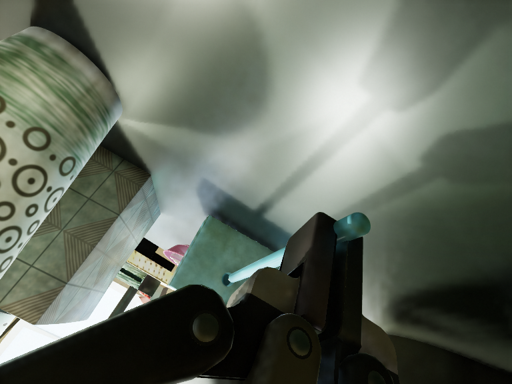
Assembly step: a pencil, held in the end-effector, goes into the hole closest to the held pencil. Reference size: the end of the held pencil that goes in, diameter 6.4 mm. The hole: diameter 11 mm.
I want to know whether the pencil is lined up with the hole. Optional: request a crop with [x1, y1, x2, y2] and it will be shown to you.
[180, 210, 280, 310]
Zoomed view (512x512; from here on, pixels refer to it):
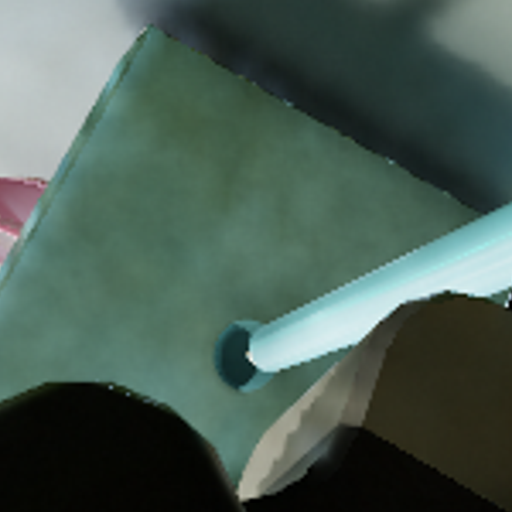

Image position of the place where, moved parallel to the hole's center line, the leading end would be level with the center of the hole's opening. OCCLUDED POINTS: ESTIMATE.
(249, 356)

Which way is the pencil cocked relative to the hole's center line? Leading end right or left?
right

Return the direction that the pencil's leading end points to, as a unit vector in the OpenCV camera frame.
[-0.30, 0.37, 0.88]

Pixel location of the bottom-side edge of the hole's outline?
(245, 391)

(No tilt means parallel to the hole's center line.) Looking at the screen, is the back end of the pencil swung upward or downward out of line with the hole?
upward

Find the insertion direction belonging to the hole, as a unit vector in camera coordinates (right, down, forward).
[-0.34, 0.31, 0.89]

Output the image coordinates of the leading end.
(251, 356)

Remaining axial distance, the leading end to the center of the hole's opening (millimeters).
Unclear from nearly end-on: probably 0 to 17 mm. A look from the side would settle it.
